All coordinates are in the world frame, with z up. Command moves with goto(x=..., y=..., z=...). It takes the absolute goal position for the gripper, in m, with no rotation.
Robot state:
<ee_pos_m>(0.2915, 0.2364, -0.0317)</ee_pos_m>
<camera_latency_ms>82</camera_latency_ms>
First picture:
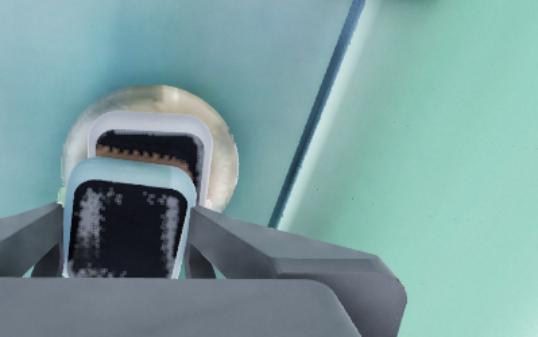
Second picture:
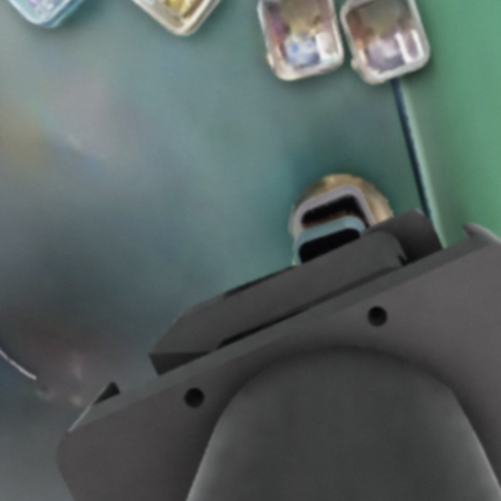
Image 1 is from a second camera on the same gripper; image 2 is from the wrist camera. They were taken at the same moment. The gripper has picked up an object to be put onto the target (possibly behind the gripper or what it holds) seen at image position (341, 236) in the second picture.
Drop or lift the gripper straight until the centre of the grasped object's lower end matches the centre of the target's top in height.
goto(x=0.2915, y=0.2364, z=-0.0334)
